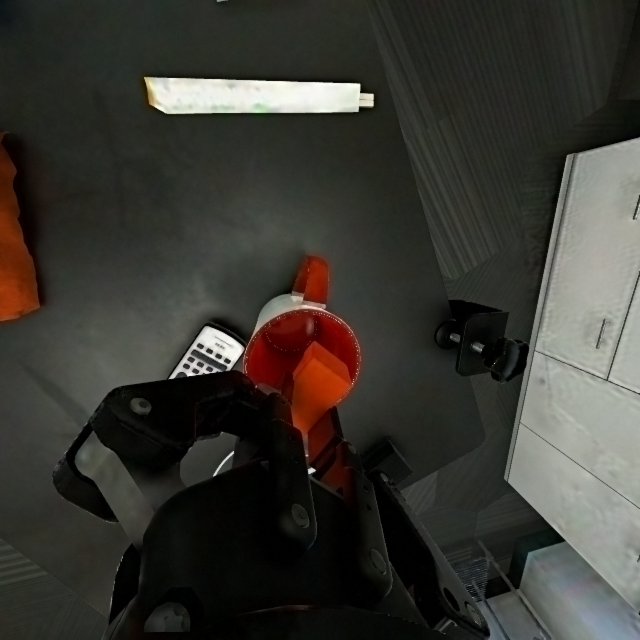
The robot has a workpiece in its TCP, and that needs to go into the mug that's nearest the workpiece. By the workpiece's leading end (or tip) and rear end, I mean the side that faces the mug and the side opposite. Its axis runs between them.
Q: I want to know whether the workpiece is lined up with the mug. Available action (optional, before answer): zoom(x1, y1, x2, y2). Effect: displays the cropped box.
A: zoom(210, 270, 400, 460)
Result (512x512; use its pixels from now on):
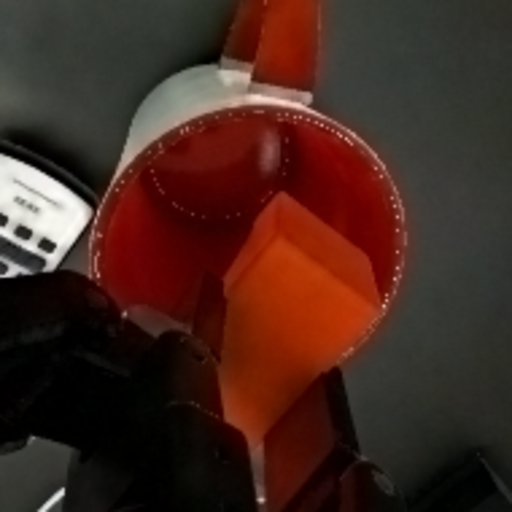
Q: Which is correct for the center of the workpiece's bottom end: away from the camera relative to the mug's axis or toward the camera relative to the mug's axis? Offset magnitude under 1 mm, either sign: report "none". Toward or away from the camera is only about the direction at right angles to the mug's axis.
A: Away
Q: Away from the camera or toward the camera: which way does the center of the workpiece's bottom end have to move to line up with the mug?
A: Toward
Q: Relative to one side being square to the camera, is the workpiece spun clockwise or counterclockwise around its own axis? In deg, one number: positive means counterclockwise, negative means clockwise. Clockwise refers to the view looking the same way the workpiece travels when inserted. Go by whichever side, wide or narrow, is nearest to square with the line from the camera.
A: -32
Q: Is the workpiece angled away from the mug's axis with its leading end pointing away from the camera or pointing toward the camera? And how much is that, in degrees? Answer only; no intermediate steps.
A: 5° away
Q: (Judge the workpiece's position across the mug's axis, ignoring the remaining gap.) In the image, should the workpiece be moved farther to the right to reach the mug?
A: Yes
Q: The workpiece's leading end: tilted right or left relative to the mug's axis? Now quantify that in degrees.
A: 10° right
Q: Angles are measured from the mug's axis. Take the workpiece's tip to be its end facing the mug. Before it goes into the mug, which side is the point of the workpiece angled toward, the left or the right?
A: It's angled toward the right.
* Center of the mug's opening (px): (254, 260)
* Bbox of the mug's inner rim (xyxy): [102, 117, 394, 389]
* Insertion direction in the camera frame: [-0.20, -0.27, 0.94]
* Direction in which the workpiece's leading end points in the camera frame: [-0.01, -0.24, 0.97]
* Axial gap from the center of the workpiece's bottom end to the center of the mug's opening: 18.6 mm
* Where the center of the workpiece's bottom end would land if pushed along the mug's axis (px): (242, 275)
